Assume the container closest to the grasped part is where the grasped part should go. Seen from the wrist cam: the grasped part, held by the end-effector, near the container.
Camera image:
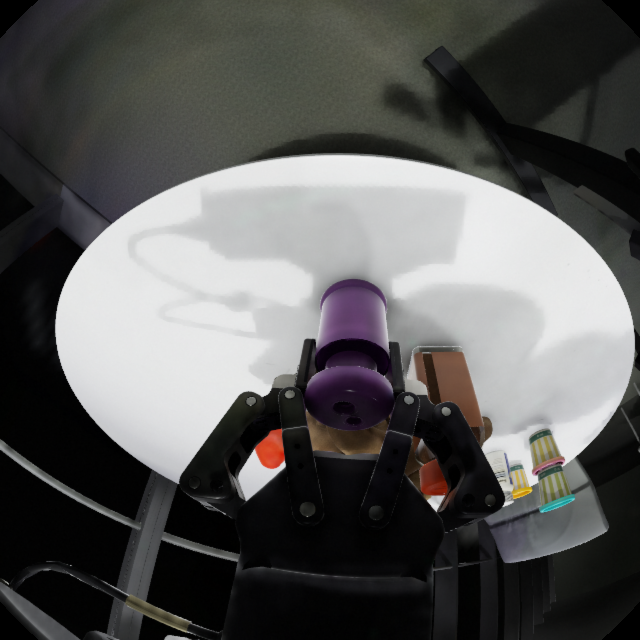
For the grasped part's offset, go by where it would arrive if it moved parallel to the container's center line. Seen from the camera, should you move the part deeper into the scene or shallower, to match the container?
Shallower
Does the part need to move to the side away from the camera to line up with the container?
No
